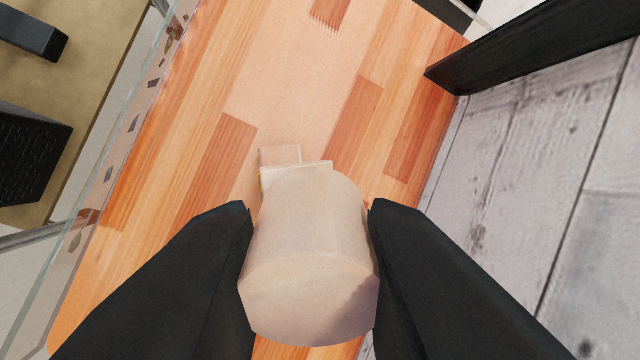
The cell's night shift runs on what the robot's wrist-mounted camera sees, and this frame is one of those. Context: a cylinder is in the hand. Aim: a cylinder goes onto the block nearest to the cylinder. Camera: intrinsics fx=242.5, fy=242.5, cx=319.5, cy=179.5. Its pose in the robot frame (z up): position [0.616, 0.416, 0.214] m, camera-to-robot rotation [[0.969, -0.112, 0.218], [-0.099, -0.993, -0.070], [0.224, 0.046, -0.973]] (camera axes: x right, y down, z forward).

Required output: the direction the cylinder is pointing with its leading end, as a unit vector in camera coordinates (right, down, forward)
[-0.01, -0.51, 0.86]
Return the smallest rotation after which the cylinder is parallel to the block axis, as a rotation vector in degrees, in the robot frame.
[-27, 14, 0]
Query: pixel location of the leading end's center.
(313, 209)
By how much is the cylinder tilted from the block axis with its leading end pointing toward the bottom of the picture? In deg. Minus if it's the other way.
-28
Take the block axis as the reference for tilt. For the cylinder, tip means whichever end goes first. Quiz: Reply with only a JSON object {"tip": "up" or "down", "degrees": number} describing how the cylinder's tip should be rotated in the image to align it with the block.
{"tip": "down", "degrees": 28}
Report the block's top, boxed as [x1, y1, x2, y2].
[258, 159, 339, 241]
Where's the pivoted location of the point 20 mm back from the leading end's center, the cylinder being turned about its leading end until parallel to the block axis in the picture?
(332, 224)
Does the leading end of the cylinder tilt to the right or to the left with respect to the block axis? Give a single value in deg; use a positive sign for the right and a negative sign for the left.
11
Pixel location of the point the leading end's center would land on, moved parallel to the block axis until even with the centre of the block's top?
(300, 198)
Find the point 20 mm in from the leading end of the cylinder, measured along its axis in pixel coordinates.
(312, 264)
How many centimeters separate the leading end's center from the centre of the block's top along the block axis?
Can't tell exactly from nearly end-on: roughly 1.80 to 2.90 cm. A look from the side would help.
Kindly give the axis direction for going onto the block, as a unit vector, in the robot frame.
[0.00, 0.00, -1.00]
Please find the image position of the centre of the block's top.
(300, 199)
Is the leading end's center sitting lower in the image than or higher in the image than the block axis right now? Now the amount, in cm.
0.05 cm higher
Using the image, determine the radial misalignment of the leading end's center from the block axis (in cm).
0.06
